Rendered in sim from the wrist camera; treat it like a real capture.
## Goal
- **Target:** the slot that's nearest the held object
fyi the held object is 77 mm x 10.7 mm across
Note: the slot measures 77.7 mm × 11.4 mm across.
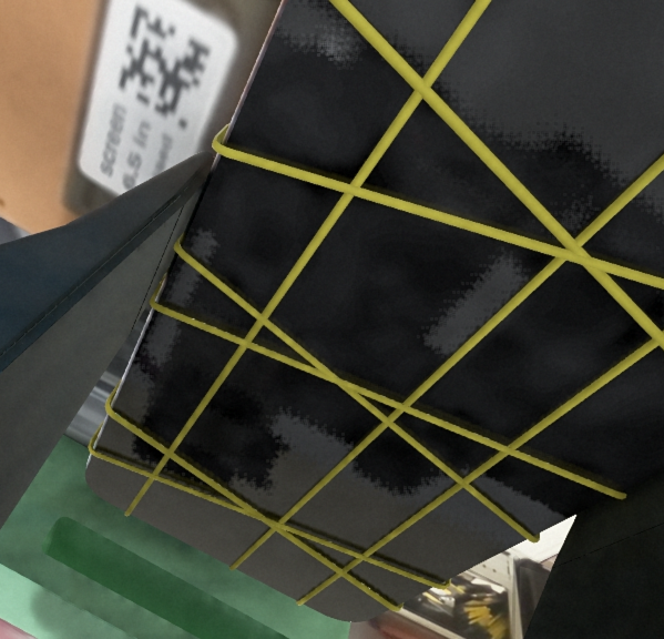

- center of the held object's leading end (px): [220, 546]
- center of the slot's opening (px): [171, 597]
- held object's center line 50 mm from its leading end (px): [320, 443]
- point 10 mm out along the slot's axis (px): [182, 586]
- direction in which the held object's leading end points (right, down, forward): [-0.39, 0.65, 0.65]
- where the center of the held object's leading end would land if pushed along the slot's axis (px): [181, 587]
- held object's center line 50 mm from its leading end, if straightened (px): [315, 445]
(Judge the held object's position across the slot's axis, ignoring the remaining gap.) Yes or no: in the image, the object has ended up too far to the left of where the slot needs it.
No
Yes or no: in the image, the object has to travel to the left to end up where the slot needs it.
Yes
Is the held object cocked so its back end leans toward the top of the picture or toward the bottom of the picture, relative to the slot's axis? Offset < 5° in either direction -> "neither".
neither
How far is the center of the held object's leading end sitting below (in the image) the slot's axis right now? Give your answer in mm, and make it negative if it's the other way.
-3.0
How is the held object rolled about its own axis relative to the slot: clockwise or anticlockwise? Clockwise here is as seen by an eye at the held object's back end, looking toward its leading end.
anticlockwise
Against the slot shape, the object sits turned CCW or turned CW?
CCW
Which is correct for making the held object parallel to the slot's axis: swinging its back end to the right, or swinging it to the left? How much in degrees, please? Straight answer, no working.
left, 1°
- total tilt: 2°
